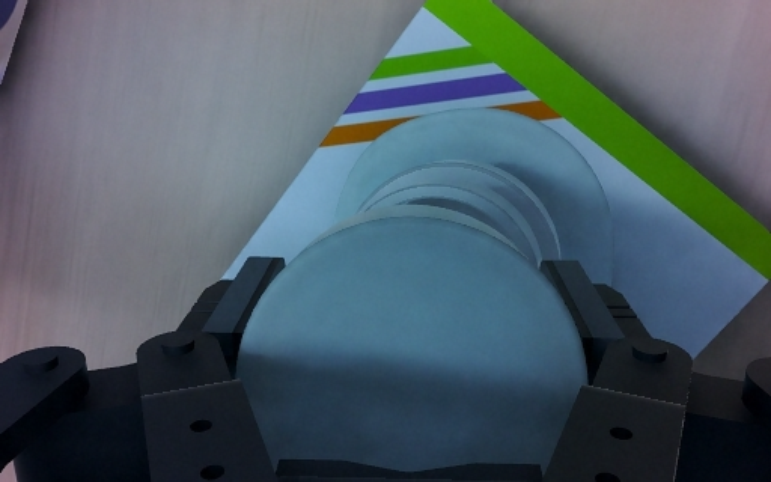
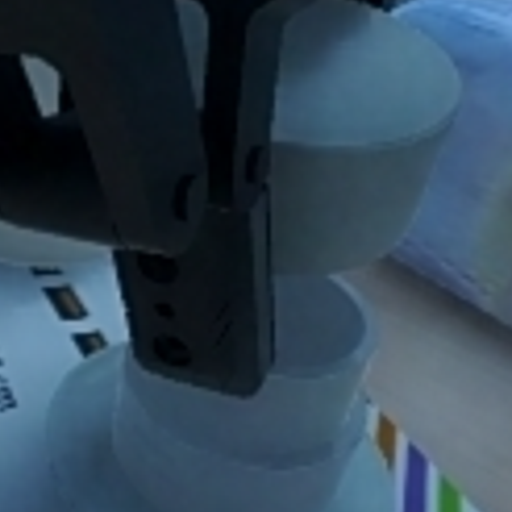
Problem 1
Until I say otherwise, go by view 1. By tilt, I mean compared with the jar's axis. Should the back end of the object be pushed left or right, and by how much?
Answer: Left, 11°
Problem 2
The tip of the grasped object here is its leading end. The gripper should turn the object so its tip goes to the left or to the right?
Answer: So the tip goes to the right.
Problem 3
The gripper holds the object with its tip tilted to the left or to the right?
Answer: The tip is tilted to the left.
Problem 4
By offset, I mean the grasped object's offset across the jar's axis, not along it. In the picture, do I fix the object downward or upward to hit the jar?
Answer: Fix it upward in the picture.
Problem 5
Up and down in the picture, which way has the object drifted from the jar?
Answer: Down
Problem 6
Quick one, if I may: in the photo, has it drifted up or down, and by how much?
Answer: Down, 6.8 mm
